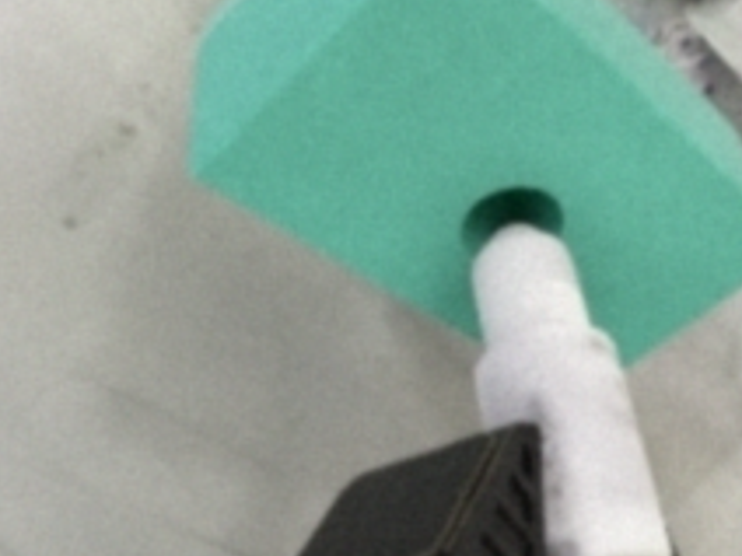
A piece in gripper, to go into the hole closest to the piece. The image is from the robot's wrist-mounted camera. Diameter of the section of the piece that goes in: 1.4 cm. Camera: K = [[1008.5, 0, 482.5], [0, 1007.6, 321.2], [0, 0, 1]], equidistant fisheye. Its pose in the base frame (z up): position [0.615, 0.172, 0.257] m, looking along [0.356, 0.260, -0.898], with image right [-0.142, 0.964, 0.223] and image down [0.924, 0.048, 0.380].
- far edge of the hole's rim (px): (522, 262)
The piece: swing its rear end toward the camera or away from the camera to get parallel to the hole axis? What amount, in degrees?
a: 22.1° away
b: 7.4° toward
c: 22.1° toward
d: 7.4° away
b
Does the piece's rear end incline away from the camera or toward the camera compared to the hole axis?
away
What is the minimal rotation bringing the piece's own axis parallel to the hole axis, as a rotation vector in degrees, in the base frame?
[1, -7, 0]
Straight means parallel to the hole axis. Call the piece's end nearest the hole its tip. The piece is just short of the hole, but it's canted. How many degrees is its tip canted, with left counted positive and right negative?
-2.0°
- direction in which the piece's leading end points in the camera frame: [-0.17, -0.81, 0.55]
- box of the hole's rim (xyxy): [460, 186, 563, 265]
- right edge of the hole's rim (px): (563, 212)
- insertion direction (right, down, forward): [-0.18, -0.73, 0.66]
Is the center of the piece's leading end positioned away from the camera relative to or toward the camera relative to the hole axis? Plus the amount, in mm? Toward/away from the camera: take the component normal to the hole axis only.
0 mm
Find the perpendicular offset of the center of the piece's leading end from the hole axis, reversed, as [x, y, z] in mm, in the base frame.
[-0.2, 0.2, 0.1]
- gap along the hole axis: 2 mm
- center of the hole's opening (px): (512, 227)
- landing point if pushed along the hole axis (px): (511, 228)
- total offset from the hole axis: 0 mm
